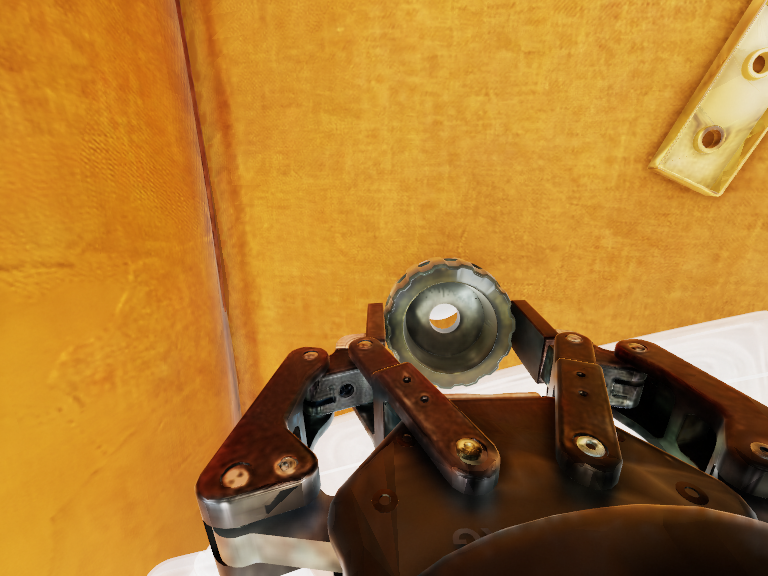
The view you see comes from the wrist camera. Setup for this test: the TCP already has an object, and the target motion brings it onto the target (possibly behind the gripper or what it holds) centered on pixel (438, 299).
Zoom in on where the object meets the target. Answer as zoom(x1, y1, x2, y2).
zoom(340, 190, 520, 370)
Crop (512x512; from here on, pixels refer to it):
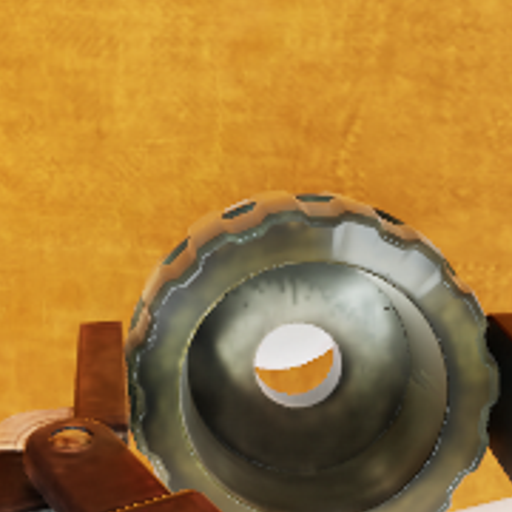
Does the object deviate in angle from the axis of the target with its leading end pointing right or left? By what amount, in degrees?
left, 3 deg
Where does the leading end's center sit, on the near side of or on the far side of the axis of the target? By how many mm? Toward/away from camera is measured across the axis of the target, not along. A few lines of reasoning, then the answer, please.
Leading end at (292, 353), target at (280, 312)
Gap along the axis ≈ 12.2 mm
Pushed straight on, it lands at (285, 329)
Its miss has a component of 17.4 px to the far side
Scale that way ≈ 4.75 px/mm
Offset = 17.4 / 4.75 = 3.7 mm
So: far side, 3.7 mm
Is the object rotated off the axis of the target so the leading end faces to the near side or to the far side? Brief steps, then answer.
If it were straight, the object would be seen about 24° from end-on
It's seen about 14° from end-on
Its tail end leans 24 - 14 = 10° to the near side, so its leading end points to the far side
So: far side
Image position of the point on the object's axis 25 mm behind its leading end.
(308, 387)
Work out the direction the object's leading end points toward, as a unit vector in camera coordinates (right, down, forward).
[0.06, -0.14, 0.99]
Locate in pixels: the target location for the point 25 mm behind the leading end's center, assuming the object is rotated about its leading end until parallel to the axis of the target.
(308, 414)
